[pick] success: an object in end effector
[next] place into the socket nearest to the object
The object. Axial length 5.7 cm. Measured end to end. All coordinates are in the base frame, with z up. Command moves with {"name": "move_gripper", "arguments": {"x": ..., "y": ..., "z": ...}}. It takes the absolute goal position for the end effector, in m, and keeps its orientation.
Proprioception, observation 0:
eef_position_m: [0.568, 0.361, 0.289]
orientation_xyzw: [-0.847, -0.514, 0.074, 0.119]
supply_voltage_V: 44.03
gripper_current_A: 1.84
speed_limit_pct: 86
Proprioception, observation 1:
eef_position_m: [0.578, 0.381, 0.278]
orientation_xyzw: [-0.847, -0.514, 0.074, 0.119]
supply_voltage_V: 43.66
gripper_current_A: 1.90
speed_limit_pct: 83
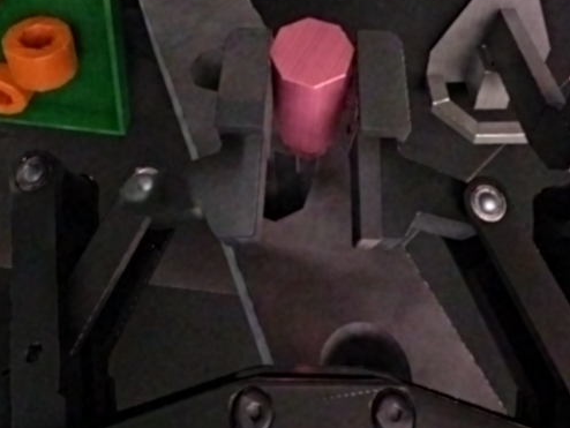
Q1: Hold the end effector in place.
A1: {"name": "move_gripper", "arguments": {"x": 0.578, "y": 0.381, "z": 0.278}}
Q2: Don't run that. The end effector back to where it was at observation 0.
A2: {"name": "move_gripper", "arguments": {"x": 0.568, "y": 0.361, "z": 0.289}}
